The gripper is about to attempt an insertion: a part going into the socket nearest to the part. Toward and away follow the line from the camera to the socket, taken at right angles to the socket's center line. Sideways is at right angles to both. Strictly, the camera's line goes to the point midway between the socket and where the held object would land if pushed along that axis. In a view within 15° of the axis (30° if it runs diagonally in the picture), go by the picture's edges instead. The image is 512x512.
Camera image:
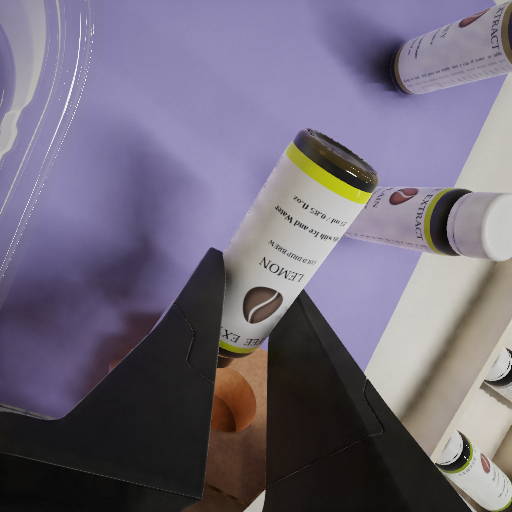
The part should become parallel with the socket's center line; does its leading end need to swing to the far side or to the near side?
Far side
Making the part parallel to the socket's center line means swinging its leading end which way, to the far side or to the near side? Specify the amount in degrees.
Far side, 7°
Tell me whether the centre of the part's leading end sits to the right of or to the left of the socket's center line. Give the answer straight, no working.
Left
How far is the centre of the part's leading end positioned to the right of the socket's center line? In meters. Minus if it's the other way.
-0.0122
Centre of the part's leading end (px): (210, 347)
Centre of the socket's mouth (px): (223, 396)
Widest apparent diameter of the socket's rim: 76 px
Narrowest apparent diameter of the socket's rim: 60 px
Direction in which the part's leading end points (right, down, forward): [-0.49, 0.76, 0.42]
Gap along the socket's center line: 0.0179 m
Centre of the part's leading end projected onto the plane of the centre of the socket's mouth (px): (189, 380)
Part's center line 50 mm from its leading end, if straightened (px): (291, 225)
